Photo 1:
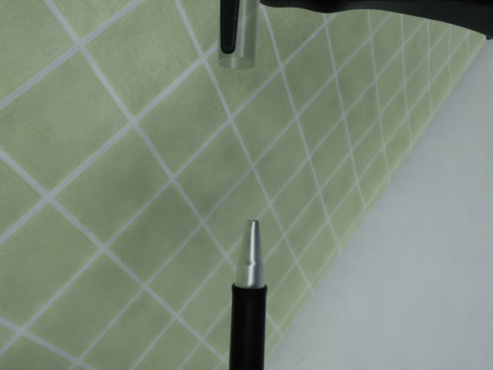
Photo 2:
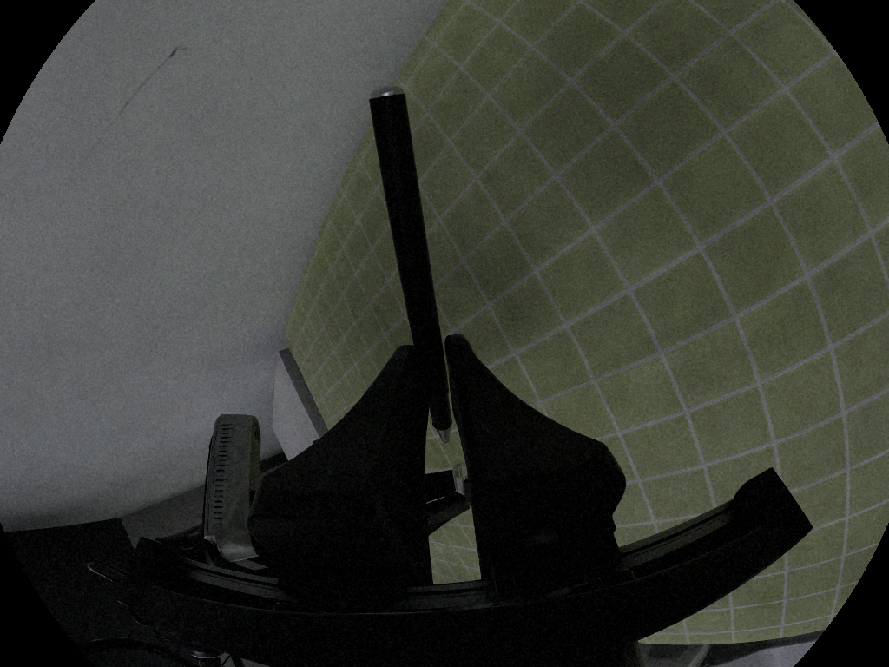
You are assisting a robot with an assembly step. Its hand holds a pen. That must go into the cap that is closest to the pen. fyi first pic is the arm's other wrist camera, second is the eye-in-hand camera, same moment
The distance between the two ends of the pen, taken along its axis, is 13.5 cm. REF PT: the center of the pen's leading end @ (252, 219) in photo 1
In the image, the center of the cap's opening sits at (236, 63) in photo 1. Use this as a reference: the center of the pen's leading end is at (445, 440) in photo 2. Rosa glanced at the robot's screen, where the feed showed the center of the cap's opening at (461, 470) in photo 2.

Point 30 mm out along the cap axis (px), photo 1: (231, 186)
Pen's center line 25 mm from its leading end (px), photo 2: (439, 408)
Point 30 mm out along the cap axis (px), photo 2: (458, 443)
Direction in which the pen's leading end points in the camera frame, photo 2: [0.10, 0.75, 0.66]
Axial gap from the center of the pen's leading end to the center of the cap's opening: 0.0376 m
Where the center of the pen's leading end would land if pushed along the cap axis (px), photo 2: (451, 474)
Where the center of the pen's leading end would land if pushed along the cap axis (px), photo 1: (259, 61)
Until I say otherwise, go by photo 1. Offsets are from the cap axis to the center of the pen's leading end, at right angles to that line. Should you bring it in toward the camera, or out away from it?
Out away from it
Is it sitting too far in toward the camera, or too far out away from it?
Too far in toward the camera
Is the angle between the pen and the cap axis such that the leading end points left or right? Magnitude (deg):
0.4 deg left
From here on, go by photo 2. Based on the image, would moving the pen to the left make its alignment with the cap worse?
Yes
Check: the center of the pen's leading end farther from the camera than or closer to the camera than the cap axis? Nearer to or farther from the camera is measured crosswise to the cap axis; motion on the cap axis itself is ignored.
Closer
